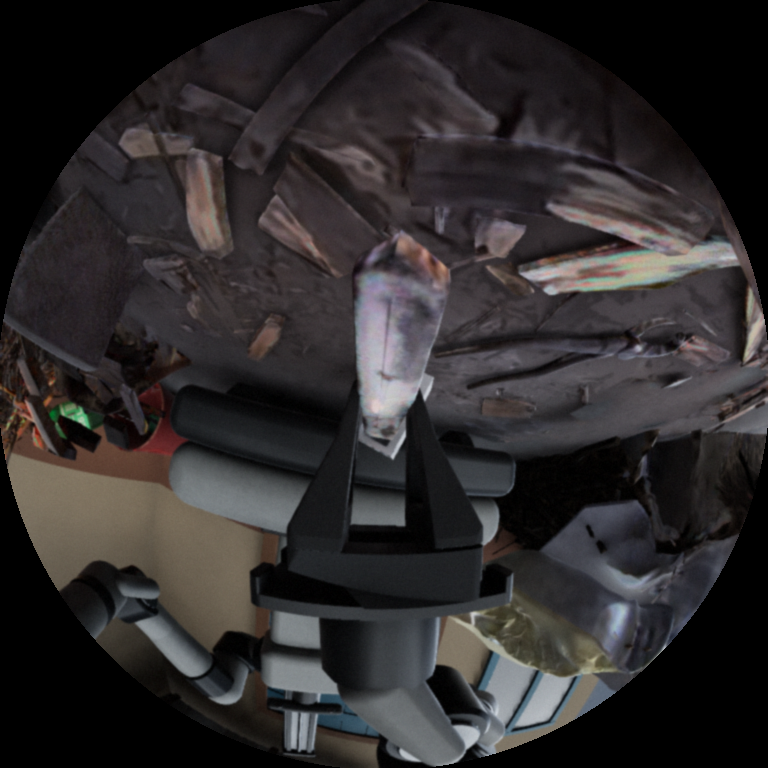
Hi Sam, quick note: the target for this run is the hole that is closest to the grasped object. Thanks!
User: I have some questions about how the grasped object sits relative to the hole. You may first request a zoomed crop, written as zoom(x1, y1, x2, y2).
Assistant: zoom(340, 370, 440, 470)
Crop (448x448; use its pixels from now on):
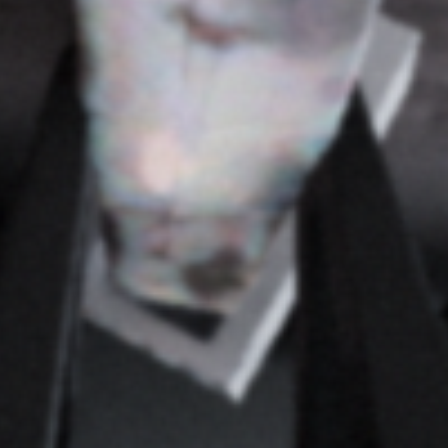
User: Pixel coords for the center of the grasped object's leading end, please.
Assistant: (176, 279)
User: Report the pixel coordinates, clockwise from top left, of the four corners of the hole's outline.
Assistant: (118, 209), (246, 278), (207, 347), (79, 275)
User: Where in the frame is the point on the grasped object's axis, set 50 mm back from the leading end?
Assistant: (187, 201)
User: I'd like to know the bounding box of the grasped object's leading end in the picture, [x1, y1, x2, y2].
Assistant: [114, 244, 235, 310]
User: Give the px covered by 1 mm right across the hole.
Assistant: 5.4
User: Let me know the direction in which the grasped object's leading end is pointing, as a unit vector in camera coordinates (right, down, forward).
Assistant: [-0.05, 0.38, 0.92]
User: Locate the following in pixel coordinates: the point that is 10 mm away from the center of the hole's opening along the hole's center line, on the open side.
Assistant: (155, 266)
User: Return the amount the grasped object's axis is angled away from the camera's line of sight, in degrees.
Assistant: 12.2°
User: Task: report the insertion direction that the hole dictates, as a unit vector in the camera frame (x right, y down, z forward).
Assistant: [0.09, 0.35, 0.93]
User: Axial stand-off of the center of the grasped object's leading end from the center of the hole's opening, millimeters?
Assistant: Unclear when looking along the axis: probably 0 to 18 mm. A side view would settle it.
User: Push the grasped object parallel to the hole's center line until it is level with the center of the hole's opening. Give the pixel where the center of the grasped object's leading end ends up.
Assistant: (182, 288)
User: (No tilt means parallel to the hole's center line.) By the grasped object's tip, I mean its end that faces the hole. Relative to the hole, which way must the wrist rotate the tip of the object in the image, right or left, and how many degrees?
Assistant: Right, 8.1 degrees
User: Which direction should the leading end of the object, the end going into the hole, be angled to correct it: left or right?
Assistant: right
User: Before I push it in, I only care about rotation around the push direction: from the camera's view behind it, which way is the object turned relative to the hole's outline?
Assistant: Counterclockwise
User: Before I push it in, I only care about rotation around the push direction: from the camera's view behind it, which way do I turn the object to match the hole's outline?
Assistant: Clockwise
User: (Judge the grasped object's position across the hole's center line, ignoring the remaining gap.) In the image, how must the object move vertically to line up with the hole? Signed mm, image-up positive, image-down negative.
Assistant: +2 mm
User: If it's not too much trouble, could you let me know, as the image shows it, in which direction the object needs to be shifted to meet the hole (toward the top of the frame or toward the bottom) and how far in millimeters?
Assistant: Toward the top of the frame, 2 mm
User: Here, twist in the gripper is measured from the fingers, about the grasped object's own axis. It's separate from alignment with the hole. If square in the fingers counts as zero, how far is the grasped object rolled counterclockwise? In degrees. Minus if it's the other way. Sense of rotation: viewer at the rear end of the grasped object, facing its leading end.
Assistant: -9.1
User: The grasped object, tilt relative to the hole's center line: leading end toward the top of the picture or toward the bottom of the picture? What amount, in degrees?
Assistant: Down, 2.2°
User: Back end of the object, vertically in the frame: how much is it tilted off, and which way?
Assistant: 2.2°, up
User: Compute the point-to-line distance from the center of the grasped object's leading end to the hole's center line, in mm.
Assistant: 4 mm
